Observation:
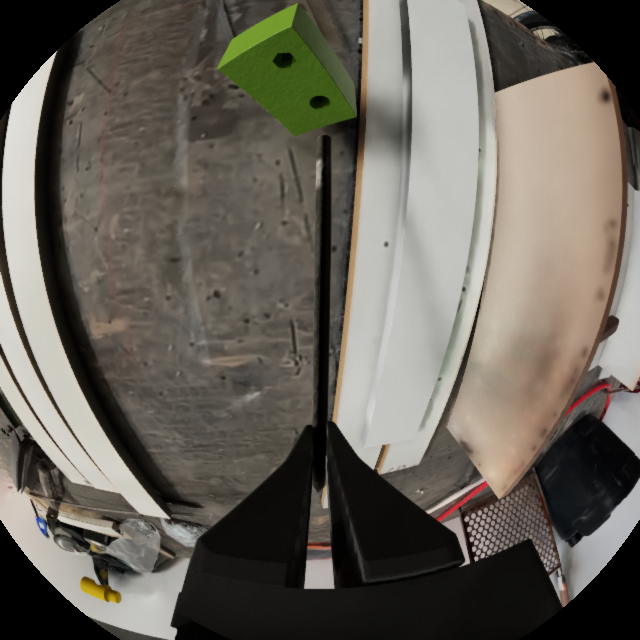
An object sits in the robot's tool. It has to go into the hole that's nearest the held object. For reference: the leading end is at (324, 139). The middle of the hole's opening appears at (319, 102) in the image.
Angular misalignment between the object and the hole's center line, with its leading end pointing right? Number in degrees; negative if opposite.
0
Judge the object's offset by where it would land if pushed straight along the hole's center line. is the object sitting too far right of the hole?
yes
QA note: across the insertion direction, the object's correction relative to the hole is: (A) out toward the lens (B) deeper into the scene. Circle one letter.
A
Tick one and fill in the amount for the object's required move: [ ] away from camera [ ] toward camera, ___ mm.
Toward camera, 6 mm
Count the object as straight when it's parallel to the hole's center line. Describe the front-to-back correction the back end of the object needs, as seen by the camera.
Leaning toward the camera
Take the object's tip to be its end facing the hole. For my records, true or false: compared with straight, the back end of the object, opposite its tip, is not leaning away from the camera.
False
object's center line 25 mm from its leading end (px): (323, 181)
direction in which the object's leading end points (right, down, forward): [0.01, -1.00, -0.01]
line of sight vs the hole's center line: 41 degrees
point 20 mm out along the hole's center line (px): (318, 129)
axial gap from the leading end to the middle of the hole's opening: 21 mm
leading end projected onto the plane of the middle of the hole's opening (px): (324, 111)
